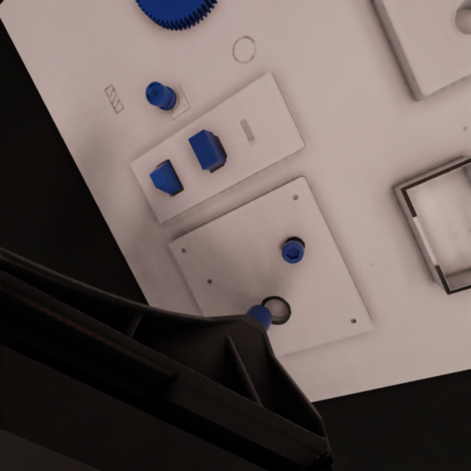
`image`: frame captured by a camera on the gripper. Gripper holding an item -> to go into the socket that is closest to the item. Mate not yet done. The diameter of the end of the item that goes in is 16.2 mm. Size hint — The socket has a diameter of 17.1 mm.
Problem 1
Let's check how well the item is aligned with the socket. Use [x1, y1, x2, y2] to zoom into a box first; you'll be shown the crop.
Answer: [220, 250, 320, 350]
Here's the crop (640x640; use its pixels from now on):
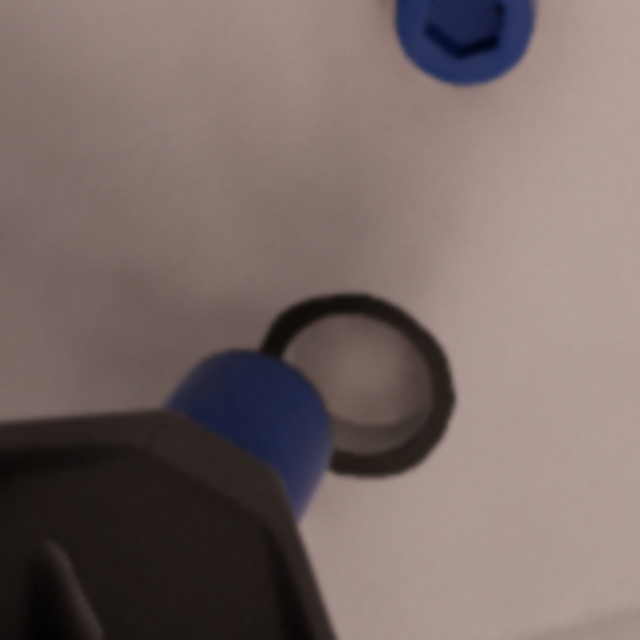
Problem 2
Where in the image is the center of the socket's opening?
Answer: [355, 387]
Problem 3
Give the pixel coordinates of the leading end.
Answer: [251, 428]
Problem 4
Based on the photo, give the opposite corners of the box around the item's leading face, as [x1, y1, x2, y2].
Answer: [171, 347, 334, 508]
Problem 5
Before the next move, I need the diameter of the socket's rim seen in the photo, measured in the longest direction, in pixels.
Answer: 159 px
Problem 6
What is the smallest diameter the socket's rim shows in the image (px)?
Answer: 139 px
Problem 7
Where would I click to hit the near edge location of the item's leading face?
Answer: [279, 355]
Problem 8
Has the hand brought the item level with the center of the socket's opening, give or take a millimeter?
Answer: No
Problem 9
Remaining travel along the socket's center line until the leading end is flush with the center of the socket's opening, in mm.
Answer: 27.6 mm
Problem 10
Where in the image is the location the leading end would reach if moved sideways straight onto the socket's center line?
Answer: [311, 514]
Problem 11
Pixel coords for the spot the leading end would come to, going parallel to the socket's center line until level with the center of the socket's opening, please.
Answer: [302, 311]
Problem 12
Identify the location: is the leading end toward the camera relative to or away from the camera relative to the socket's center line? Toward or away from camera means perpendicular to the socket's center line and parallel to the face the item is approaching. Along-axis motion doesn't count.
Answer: Toward
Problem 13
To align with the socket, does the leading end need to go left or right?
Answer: Right
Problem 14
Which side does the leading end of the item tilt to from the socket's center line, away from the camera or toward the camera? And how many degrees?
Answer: Away, 3°
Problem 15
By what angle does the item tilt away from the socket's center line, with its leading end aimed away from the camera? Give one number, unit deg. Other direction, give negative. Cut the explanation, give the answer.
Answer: 3
